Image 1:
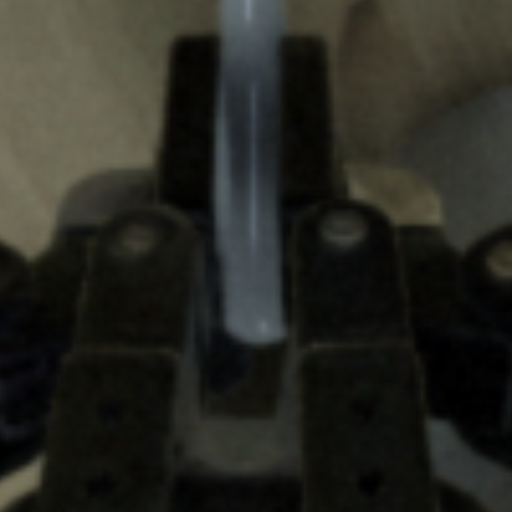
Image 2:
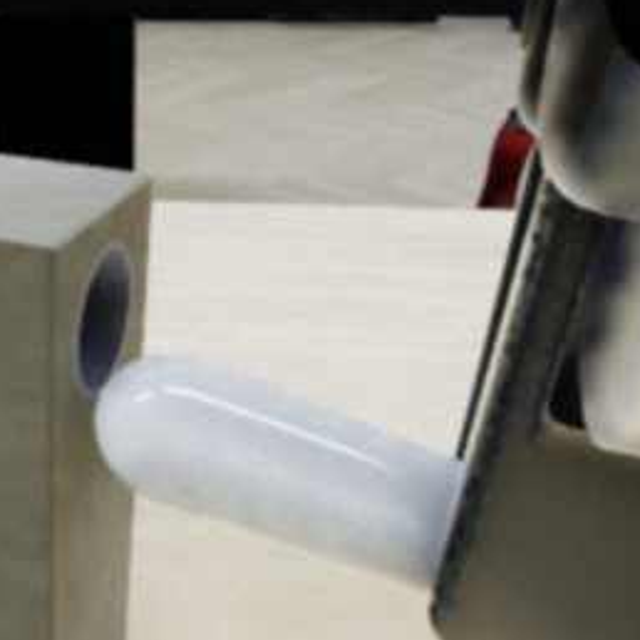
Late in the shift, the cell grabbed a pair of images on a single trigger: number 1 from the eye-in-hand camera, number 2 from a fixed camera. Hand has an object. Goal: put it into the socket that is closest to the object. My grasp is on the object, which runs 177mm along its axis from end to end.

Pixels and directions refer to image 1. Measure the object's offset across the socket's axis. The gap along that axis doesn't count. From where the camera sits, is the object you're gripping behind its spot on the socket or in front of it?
Behind

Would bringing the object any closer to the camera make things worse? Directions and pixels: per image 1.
No

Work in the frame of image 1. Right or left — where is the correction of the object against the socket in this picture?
Left

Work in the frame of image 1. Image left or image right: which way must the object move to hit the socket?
Image left

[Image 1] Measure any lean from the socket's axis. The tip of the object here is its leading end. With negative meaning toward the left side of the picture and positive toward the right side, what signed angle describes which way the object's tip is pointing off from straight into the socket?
-6°

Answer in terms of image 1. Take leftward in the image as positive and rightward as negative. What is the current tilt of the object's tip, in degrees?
6°

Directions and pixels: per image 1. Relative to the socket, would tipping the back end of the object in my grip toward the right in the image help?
No

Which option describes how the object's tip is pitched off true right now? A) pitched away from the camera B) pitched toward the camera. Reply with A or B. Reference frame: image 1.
B
